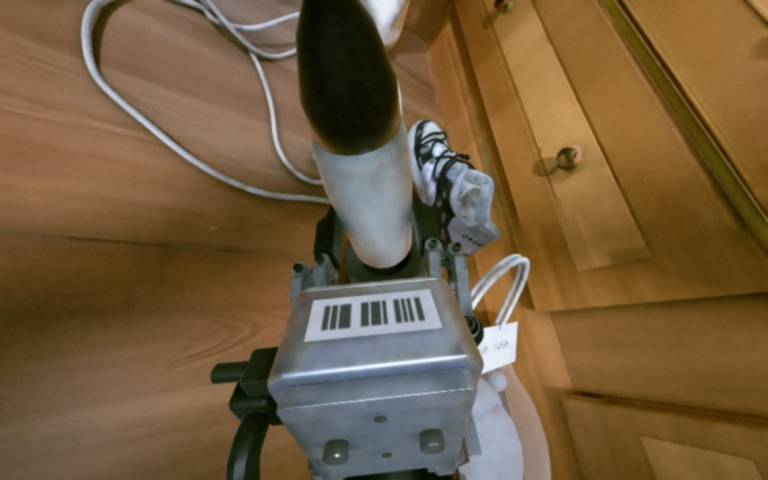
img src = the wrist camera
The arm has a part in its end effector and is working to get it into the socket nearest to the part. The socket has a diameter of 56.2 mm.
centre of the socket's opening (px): [385, 250]
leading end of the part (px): [382, 242]
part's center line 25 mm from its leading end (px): [379, 229]
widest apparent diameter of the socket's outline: 53 px
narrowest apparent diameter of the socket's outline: 47 px
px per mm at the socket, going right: 0.9
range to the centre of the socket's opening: 25.6 cm
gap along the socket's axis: 29.3 mm
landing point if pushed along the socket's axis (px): [385, 255]
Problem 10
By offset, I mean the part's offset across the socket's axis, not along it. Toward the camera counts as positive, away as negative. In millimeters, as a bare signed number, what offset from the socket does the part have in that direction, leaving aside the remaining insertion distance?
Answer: 5.7
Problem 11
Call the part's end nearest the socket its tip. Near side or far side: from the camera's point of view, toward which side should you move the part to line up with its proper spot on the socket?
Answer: Far side
